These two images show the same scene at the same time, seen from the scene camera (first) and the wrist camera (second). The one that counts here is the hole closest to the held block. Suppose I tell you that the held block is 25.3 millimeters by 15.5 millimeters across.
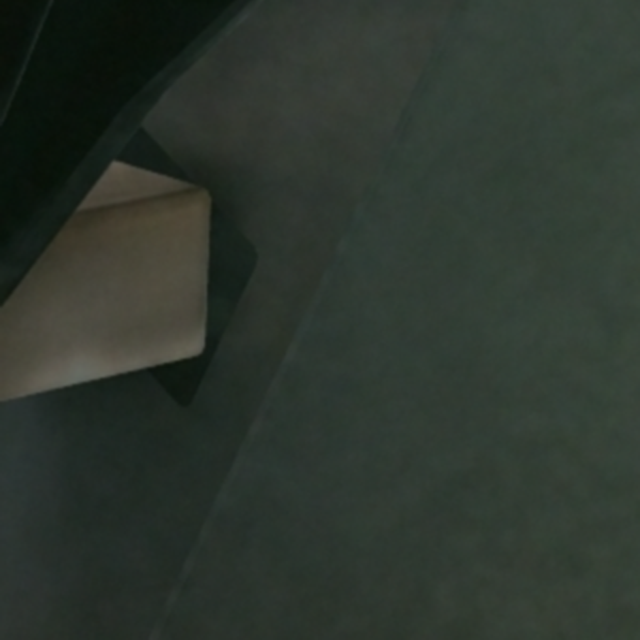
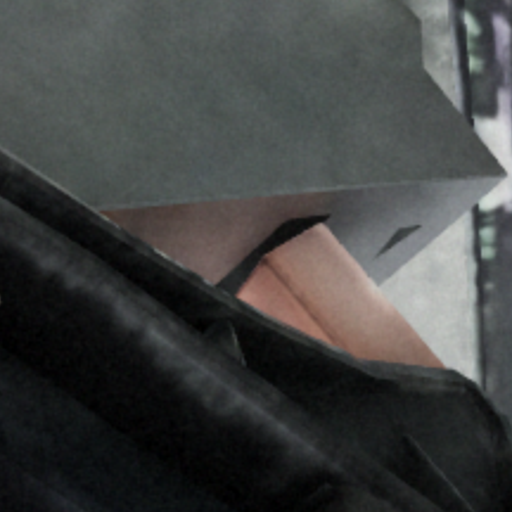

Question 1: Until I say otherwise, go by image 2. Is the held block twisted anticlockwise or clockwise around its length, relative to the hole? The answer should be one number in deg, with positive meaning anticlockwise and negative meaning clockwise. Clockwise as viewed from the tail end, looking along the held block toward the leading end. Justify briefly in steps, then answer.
Across its leading end, its midline runs from (234, 293) to (293, 257)
Matched to the hole, that would run from (244, 281) to (283, 268)
So it's rolled about 25° anticlockwise
=> 25
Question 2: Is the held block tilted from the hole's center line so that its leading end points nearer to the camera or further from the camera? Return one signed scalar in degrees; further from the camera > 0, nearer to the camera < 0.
-2
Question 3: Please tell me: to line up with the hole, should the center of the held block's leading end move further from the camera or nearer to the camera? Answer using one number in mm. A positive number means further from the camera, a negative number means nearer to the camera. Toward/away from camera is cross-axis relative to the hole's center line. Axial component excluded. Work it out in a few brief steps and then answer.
Image 2: leading end at (264, 275), hole at (257, 264)
Image 1: leading end at (115, 241), hole at (136, 239)
Let g be the gap along the axis, d the offset away from image 2's camera, and s the offset to the right in image 2
s ≈ -0.1 mm
In image 2 it looks 2.2 mm out along the axis: 0.97 g + 0.23 d = 2.2
In image 1 it looks 1.8 mm out along the axis: 0.76 g + 0.61 d - 0.25 s = 1.8
Solving: g = 2.2 mm, d = 0.1 mm
=> -0.1
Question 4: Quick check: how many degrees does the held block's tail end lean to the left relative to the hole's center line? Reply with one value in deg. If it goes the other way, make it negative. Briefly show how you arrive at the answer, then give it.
Leading end at (264, 275)
10 mm back along its center line: (300, 317)
If it were straight, that would be at (296, 320)
The difference has a component of 4.5 px to the right
At about 5.68 px/mm, that's 4.5 / 5.68 = 0.8 mm
Its tail end leans asin(0.8 / 10) = 5° that way, so its leading end points to the left
=> -5
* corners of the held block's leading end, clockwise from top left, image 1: (25, 129), (216, 187), (209, 357), (20, 293)
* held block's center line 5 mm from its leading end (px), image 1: (73, 250)
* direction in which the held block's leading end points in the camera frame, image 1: [0.64, -0.14, 0.76]
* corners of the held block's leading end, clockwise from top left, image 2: (262, 254), (322, 219), (266, 293), (208, 328)
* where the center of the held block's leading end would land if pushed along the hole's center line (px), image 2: (257, 265)
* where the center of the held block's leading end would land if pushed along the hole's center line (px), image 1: (134, 240)
